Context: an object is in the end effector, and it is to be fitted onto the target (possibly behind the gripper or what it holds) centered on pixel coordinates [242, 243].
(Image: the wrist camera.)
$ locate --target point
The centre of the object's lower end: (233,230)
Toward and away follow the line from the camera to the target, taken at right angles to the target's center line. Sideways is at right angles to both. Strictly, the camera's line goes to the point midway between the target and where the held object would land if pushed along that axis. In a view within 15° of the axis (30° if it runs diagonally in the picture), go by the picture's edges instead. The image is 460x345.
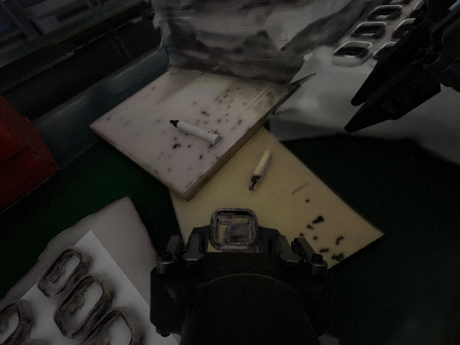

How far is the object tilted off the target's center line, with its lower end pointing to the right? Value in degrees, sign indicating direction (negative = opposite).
-14

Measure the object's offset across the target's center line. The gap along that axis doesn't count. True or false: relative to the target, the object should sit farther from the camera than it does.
False

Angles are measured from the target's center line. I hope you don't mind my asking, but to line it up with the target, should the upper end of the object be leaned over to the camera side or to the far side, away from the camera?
Far side

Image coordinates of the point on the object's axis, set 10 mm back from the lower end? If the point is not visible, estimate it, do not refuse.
(234,226)

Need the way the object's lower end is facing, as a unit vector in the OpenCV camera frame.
[-0.03, 0.64, 0.77]

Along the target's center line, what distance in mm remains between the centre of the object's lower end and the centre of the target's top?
11 mm

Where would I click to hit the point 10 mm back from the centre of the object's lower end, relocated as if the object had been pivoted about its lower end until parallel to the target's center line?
(231,226)

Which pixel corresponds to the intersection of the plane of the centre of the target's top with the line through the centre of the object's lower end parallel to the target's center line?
(236,235)
